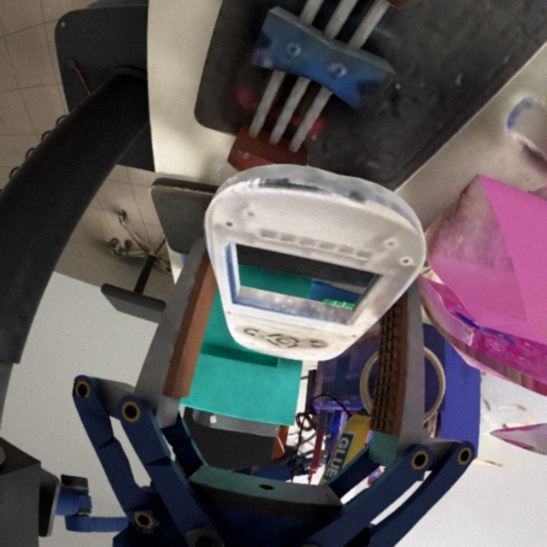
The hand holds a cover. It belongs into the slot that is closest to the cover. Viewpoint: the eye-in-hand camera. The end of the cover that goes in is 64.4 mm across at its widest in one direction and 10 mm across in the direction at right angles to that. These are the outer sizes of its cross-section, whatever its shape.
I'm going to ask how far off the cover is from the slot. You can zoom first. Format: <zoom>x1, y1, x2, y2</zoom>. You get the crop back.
<zoom>120, 120, 430, 430</zoom>
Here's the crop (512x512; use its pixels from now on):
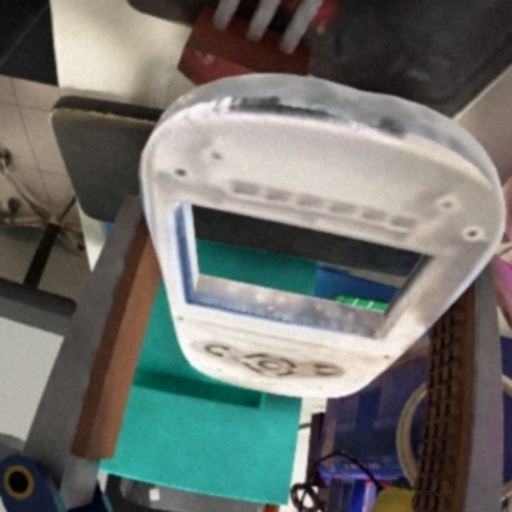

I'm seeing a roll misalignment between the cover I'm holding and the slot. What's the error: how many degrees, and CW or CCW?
2° CW

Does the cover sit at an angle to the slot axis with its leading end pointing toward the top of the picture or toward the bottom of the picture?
Down

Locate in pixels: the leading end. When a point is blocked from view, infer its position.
x=269, y=381

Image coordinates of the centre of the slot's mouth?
x=182, y=379

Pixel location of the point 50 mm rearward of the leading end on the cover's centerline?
x=287, y=331

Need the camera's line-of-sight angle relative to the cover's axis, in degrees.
18 degrees

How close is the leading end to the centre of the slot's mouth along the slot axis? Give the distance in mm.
Hard to tell when looking along the axis: roughly 0 to 15 mm. A side view would settle it.

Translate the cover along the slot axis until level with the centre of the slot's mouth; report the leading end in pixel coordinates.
x=268, y=383
